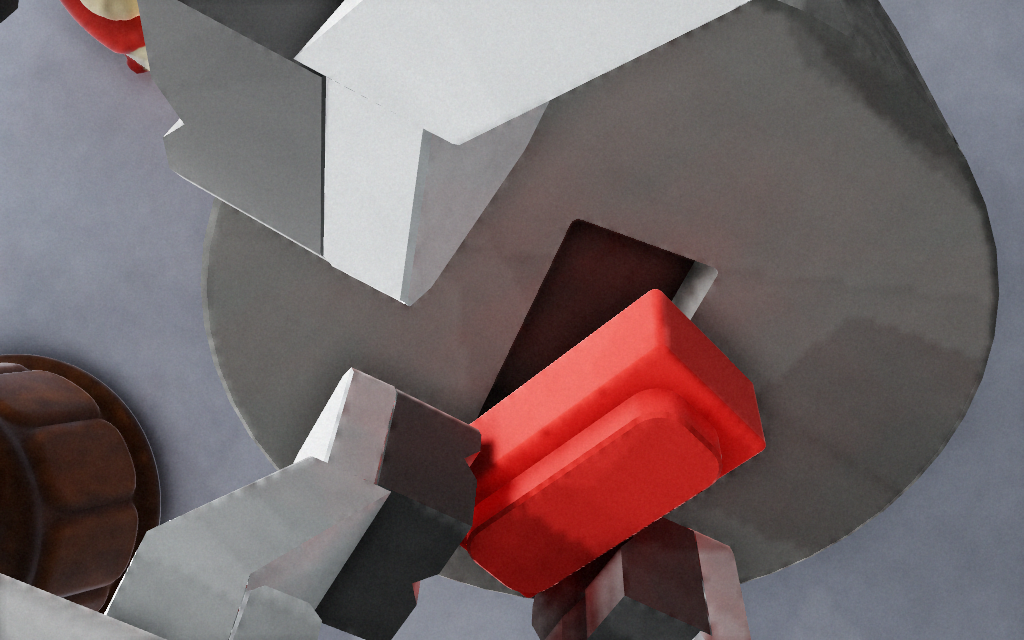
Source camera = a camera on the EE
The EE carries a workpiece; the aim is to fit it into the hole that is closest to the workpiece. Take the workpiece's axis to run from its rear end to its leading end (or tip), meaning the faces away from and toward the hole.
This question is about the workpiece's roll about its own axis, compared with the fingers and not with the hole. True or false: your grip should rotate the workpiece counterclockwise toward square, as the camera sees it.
True
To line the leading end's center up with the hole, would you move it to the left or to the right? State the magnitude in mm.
Left, 0.3 mm
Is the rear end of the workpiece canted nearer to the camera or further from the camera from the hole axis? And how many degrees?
Nearer, 5 deg
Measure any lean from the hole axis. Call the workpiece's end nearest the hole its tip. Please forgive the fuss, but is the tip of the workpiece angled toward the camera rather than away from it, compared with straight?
No
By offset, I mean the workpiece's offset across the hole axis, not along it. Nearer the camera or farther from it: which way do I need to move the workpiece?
Nearer the camera.
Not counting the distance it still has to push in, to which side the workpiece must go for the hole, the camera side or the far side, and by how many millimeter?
To the camera side, 0.6 mm.
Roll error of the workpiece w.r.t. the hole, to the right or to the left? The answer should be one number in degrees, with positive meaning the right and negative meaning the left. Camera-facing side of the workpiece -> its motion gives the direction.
+26
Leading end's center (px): x=588, y=420
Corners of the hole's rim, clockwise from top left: x=573, y=216, x=720, y=269, x=600, y=470, x=471, y=428
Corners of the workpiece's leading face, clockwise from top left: x=430, y=452, x=656, y=285, x=756, y=385, x=531, y=535
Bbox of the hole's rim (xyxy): [471, 216, 720, 470]
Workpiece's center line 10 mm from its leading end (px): x=589, y=482
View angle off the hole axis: 39 deg
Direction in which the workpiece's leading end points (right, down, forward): [0.05, -0.53, 0.84]
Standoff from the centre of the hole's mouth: 10.4 mm
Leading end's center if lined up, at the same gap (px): x=586, y=415
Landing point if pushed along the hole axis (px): x=590, y=358
